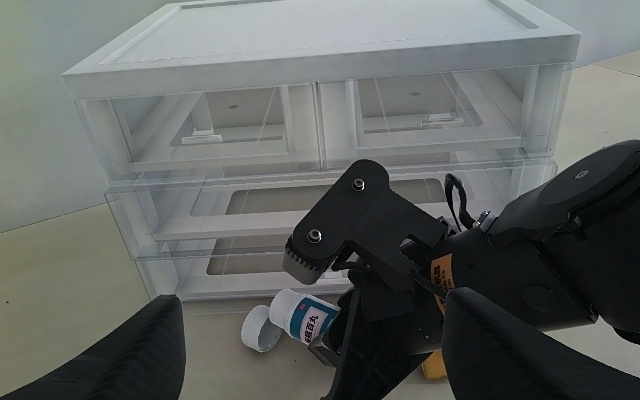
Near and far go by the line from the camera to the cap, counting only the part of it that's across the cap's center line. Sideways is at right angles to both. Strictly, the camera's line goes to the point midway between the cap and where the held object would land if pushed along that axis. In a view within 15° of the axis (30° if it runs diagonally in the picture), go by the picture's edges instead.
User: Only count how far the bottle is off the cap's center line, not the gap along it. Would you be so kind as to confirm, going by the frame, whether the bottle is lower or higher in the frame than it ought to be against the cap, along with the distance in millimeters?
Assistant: Higher, 22.6 mm

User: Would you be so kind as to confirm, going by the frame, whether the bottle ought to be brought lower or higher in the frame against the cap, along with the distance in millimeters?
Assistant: Lower, 22.6 mm

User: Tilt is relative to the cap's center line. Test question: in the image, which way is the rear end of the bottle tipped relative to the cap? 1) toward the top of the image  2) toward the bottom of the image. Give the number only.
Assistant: 2

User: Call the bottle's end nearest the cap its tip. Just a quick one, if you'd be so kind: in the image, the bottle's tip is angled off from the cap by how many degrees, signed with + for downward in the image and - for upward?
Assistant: -2°

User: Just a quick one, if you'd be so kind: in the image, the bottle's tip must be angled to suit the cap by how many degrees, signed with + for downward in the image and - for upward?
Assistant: +2°
